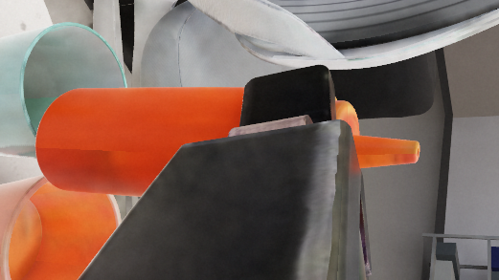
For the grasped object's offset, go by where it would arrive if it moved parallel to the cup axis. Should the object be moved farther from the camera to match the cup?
Yes
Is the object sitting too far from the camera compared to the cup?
No
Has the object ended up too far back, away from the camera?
No
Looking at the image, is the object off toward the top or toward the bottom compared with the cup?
It's off toward the bottom of the image.
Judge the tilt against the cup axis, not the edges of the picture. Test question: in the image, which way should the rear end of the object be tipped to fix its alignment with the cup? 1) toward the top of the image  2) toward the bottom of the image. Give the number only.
1
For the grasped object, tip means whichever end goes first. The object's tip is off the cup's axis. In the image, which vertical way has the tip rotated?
Up
